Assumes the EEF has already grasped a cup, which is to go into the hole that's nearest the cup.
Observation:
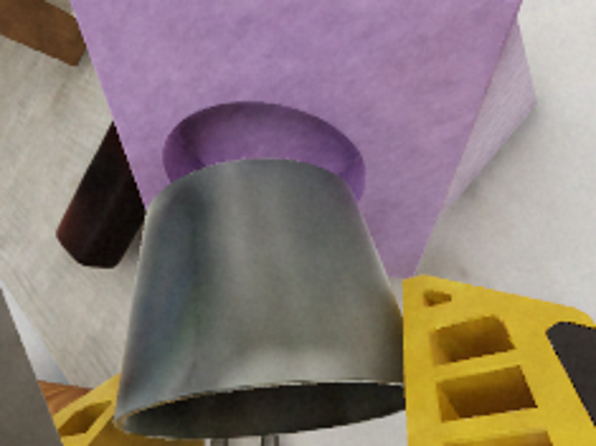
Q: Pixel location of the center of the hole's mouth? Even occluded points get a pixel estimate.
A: (261, 175)
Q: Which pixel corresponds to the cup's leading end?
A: (250, 212)
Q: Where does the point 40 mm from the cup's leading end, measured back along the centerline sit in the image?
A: (270, 394)
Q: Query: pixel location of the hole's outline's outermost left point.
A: (162, 159)
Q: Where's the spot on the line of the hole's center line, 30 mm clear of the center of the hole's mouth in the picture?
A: (246, 273)
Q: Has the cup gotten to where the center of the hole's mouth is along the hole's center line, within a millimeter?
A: no
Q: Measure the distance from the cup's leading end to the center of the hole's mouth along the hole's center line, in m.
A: 0.0175 m
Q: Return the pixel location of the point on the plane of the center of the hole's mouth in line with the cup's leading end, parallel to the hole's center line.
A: (259, 158)
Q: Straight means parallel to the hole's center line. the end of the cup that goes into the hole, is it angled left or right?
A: left
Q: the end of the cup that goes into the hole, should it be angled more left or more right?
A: right
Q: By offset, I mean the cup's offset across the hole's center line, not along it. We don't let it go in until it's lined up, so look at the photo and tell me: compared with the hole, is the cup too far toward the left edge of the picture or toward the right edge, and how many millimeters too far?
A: Toward the left edge, 1.4 mm
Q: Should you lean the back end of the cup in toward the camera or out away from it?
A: toward
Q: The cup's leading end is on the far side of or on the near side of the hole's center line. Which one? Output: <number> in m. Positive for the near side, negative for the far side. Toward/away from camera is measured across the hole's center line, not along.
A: 0.0073
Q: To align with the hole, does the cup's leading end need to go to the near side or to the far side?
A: far side
